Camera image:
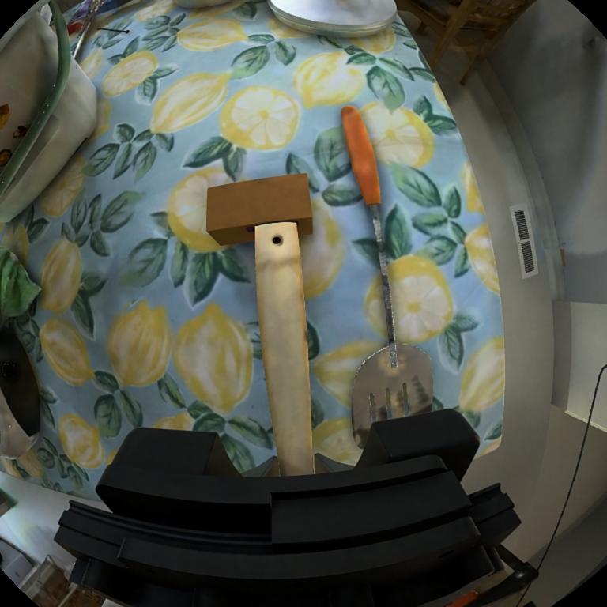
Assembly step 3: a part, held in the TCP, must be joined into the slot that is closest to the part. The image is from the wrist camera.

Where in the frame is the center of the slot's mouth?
[272, 226]

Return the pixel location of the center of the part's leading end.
[274, 224]

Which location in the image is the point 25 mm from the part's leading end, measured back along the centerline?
[277, 260]

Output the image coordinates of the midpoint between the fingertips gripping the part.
[294, 460]

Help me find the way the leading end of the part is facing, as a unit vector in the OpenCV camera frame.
[-0.10, -0.97, 0.22]

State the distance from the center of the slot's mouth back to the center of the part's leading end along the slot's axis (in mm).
1.3

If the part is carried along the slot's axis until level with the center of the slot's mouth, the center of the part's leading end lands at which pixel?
[274, 222]

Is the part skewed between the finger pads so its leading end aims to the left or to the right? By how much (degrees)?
2° left

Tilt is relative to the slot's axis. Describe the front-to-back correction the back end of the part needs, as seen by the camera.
Leaning away from the camera

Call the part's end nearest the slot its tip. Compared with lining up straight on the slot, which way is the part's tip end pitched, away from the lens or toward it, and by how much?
Away from the lens, 4°

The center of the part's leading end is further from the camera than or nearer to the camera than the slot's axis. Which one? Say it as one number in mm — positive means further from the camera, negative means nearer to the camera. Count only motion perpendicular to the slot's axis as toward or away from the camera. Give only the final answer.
-5.9
